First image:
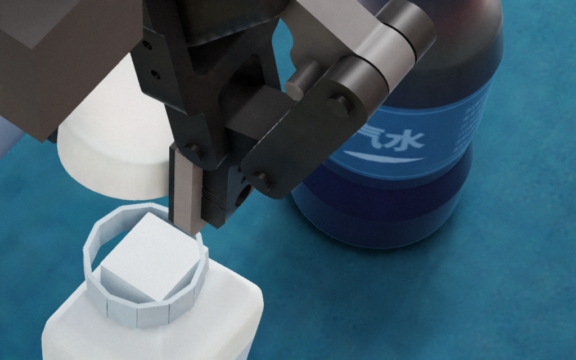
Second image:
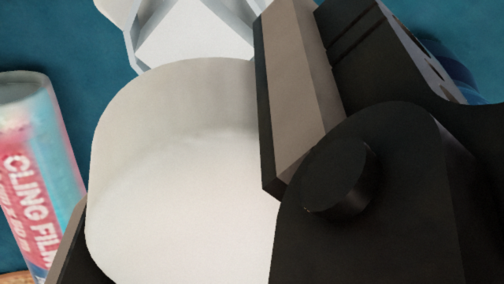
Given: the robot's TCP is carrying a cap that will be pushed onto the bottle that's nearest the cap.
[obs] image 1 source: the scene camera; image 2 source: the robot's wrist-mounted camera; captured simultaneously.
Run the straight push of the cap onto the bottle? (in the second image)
Not yet. Tilt the cap's rear end 7° left and 6° closer to the camera, pivoting on its leading end. Move the cap 4.9 mm left and 3.7 mm farther from the camera. Then slide it straight on.
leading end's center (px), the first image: [131, 145]
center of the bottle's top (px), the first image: [145, 254]
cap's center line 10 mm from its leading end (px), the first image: [136, 118]
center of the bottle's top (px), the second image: [197, 45]
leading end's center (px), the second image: [217, 159]
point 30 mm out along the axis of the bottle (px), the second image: [188, 121]
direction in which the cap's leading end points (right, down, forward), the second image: [-0.14, -0.68, 0.72]
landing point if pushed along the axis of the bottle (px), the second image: [221, 31]
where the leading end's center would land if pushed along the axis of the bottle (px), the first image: [132, 238]
